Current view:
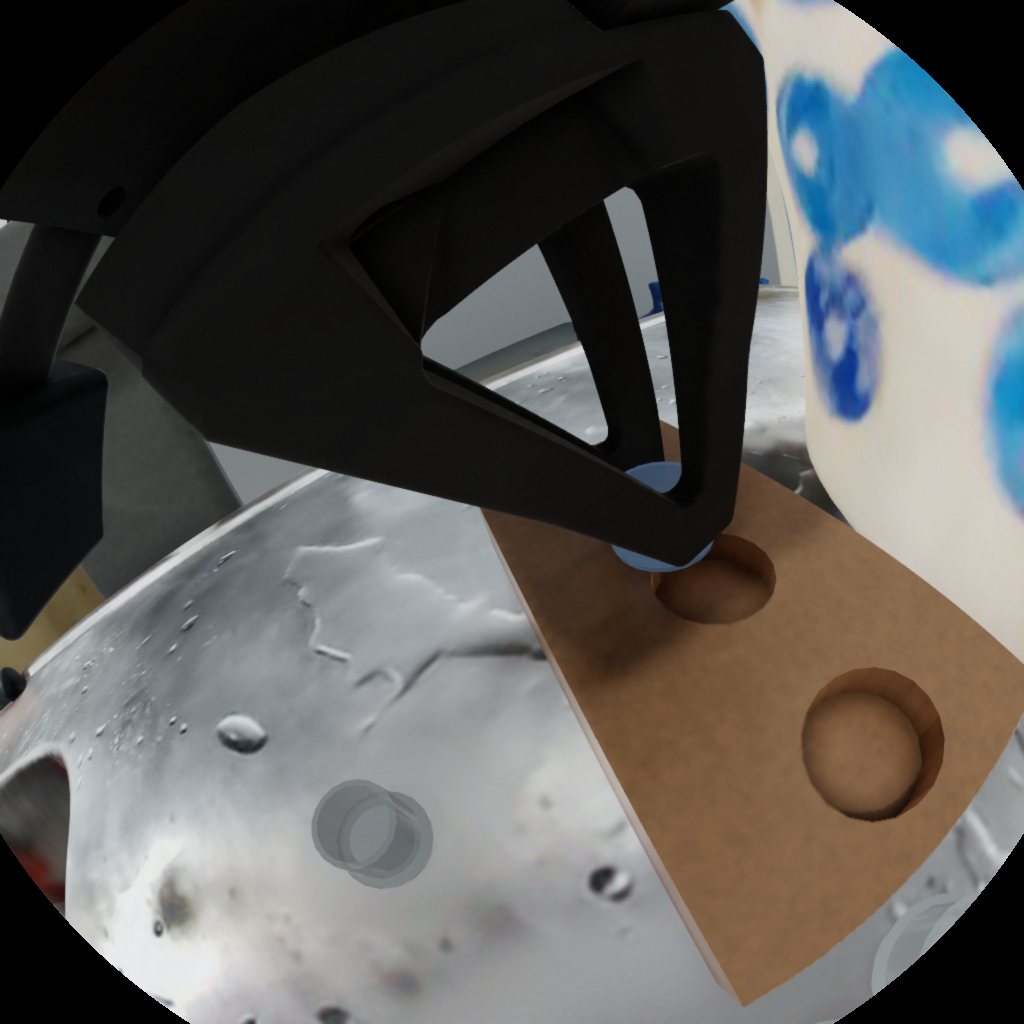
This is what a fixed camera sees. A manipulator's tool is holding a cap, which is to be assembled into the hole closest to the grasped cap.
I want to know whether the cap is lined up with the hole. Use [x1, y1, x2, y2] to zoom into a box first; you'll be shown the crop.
[450, 320, 840, 710]
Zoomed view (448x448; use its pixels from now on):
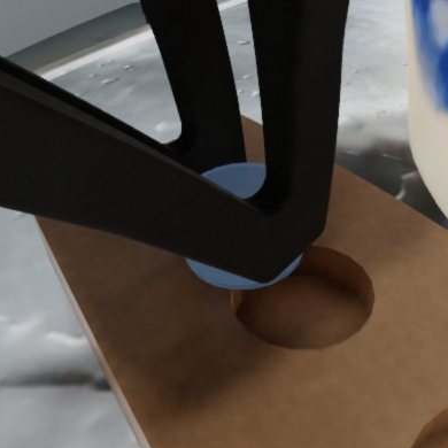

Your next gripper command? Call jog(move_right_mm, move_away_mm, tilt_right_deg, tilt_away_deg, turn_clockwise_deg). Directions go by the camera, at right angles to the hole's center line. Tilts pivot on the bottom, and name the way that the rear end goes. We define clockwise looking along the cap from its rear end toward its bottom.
jog(10.4, -10.7, 1, -1, 0)
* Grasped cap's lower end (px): (245, 249)
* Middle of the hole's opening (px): (302, 291)
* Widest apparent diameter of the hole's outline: 143 px
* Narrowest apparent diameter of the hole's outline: 104 px
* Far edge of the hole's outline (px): (299, 244)
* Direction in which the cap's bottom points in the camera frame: [0.28, 0.82, 0.51]
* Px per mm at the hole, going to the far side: 4.2
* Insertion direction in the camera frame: [0.27, 0.81, 0.52]

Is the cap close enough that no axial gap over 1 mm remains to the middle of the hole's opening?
Yes
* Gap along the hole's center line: 0.9 mm
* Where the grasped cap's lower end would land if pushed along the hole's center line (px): (245, 252)
